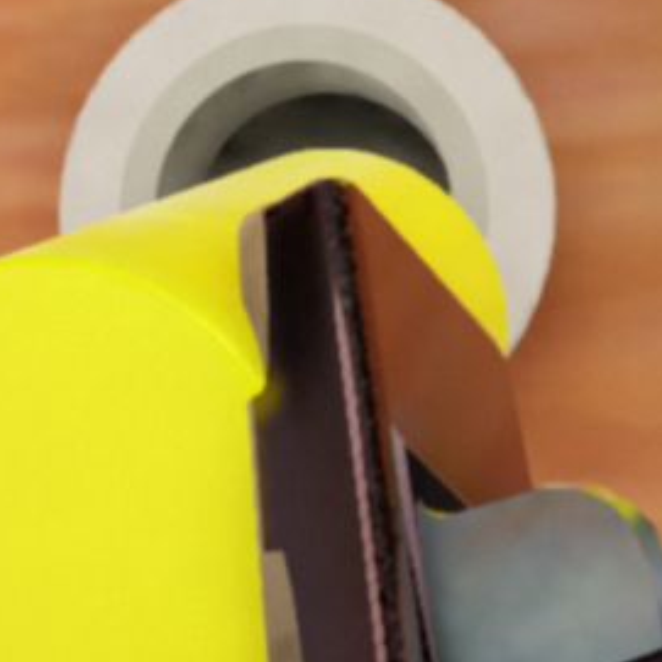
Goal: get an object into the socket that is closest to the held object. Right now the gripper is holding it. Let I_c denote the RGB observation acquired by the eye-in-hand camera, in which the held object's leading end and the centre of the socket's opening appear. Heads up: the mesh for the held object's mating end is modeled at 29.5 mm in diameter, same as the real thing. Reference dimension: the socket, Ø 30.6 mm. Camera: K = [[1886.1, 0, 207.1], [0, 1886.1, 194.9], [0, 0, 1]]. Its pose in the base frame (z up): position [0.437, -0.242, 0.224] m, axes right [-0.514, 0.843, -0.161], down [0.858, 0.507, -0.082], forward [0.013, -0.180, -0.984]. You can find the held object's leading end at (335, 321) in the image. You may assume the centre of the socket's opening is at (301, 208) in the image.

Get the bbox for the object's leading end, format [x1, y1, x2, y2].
[172, 148, 508, 491]

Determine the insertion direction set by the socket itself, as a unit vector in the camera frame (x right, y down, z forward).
[0.16, 0.08, 0.98]

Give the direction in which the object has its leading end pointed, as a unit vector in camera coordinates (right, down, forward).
[0.33, -0.12, 0.94]

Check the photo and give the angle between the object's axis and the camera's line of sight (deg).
19°

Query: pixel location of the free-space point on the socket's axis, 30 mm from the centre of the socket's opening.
(262, 182)

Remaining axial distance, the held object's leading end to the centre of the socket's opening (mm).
Can't tell exactly from nearly end-on: probably 19 to 39 mm. A look from the side would help.

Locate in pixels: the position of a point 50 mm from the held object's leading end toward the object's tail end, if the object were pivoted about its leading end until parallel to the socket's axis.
(254, 307)

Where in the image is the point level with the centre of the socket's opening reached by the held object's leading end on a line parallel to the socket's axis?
(365, 326)

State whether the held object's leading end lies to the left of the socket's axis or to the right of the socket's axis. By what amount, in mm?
Right, 6 mm

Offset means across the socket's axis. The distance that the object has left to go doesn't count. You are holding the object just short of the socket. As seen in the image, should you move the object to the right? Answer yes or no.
No

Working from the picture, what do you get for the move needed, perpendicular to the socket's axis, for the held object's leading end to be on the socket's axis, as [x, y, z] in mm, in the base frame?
[-7.0, -11.9, 0.0]

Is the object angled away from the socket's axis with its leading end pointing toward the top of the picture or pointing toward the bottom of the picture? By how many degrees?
Up, 12°

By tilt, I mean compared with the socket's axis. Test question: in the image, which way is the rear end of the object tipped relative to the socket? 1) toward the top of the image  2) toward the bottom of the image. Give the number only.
2

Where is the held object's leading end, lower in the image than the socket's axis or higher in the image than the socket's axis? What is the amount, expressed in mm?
Lower, 12 mm

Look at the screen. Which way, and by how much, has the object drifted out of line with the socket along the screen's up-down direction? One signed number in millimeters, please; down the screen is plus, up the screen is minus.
+12 mm

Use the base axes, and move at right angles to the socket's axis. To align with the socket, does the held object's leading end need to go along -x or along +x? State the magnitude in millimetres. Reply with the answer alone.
-x, 7 mm

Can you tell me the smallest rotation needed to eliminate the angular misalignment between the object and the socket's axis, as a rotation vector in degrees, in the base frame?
[-3, -15, 0]

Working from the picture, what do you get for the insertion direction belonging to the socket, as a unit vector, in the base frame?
[0.00, 0.00, -1.00]

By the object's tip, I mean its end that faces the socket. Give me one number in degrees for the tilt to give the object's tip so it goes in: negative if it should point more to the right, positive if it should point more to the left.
+10°

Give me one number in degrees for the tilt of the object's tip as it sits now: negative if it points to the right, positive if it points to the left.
-10°

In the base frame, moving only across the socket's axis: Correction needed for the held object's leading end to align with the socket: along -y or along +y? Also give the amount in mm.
-y, 12 mm
